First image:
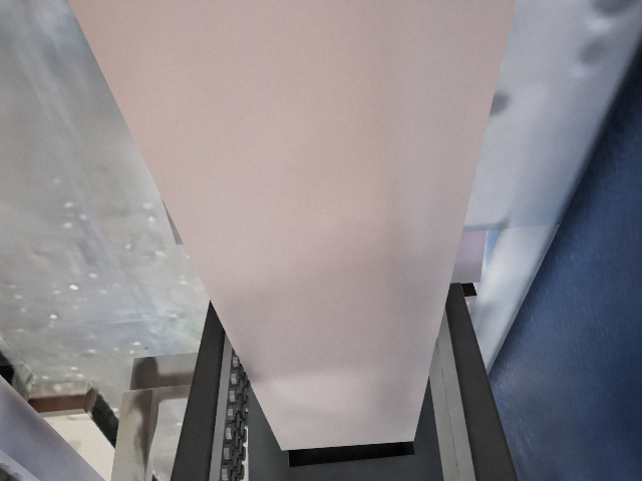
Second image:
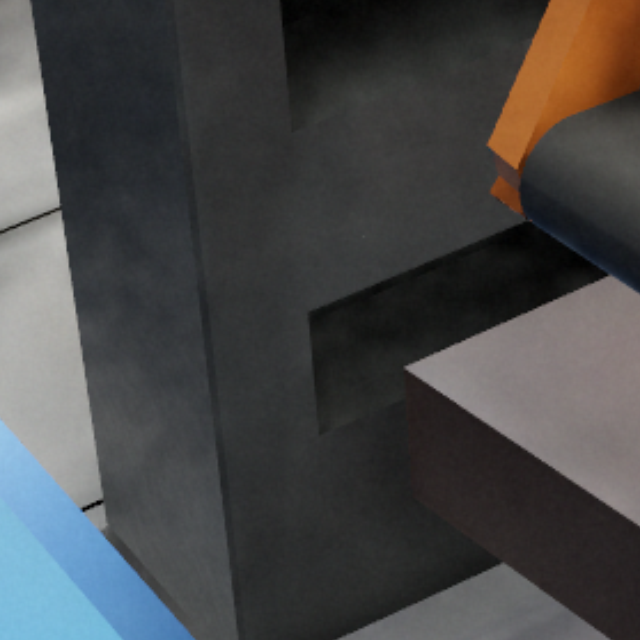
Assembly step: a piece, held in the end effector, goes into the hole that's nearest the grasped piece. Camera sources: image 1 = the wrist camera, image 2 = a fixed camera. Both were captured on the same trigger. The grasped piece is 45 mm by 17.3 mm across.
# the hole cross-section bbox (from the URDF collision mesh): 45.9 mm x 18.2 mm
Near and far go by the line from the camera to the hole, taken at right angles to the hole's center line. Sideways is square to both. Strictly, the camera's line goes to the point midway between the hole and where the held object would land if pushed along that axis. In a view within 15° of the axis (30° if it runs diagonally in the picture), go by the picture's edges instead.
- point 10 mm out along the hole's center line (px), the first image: [350, 425]
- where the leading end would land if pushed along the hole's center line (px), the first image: [344, 436]
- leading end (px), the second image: [566, 360]
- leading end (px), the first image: [345, 420]

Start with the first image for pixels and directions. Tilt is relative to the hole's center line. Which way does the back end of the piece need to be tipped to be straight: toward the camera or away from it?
The back end needs to be tipped away from the camera.
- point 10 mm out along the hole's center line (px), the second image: [529, 345]
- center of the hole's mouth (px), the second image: [480, 303]
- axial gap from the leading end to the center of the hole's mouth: 1.48 cm
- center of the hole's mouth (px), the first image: [348, 435]

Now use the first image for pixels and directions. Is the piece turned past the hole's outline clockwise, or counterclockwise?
clockwise
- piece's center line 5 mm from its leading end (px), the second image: [594, 378]
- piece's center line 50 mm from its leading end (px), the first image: [339, 363]

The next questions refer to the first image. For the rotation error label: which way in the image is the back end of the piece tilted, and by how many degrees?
Left, 4°
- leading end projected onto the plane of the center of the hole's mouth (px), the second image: [493, 297]
